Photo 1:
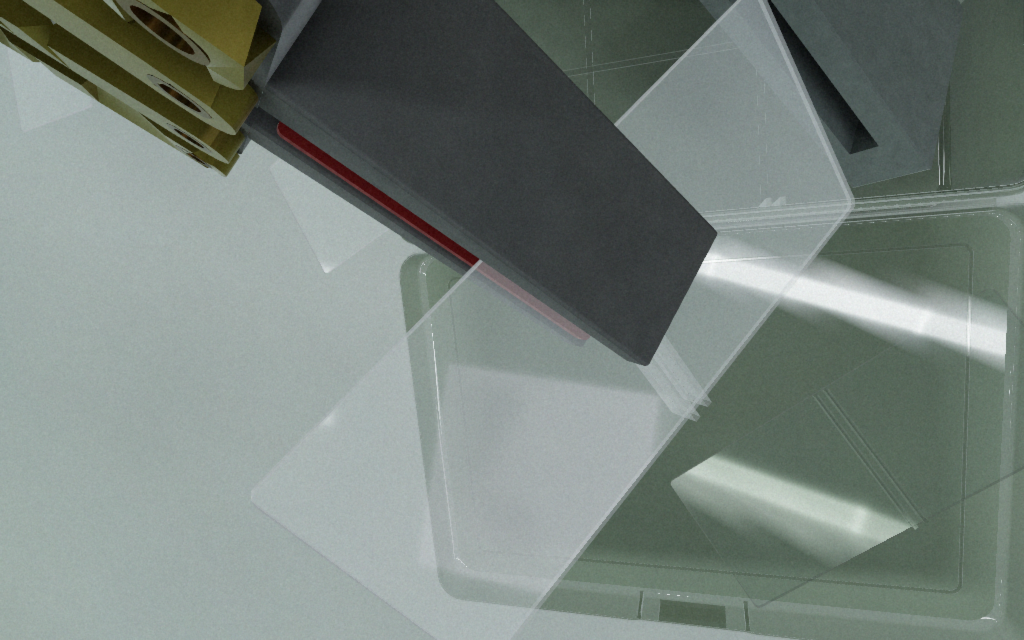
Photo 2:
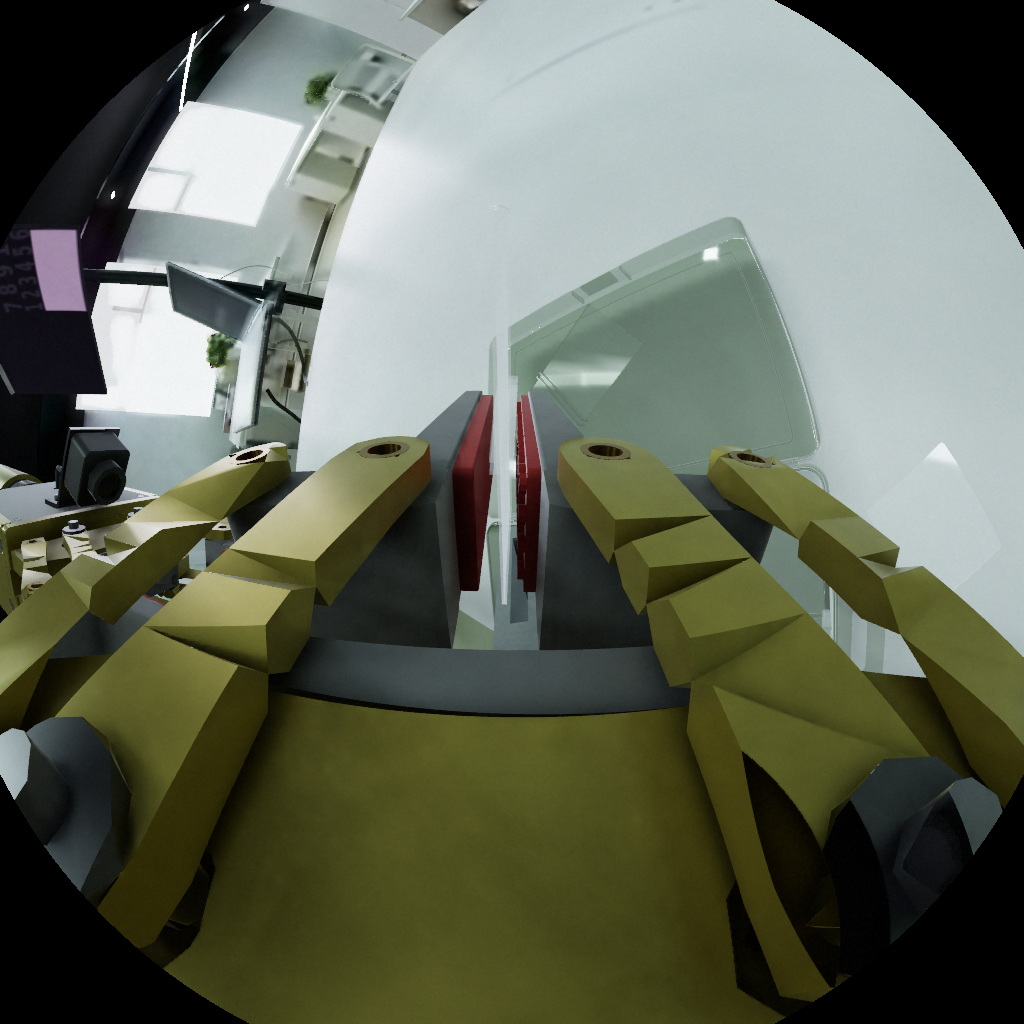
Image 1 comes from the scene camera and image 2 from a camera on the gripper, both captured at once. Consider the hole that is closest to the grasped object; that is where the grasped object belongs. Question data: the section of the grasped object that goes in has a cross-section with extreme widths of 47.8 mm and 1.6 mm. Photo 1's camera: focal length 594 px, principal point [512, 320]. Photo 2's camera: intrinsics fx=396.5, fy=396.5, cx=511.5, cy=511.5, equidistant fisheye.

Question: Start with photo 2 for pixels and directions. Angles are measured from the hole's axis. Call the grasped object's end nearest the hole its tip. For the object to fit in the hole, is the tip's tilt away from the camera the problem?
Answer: Yes
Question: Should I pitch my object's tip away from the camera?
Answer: No.
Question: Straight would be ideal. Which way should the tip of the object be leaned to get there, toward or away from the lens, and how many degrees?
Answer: Toward the lens, 17°
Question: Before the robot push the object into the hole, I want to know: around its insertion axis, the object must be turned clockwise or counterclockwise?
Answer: Counterclockwise
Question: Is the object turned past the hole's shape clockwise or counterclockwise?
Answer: clockwise
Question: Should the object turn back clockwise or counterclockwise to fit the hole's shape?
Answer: counterclockwise
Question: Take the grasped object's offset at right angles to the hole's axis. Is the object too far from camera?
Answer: Yes
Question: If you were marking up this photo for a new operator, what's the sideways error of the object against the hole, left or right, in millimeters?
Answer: Left, 2 mm
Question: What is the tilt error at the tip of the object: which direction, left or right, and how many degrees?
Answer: Left, 9°
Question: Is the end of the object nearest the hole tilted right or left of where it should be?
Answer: left
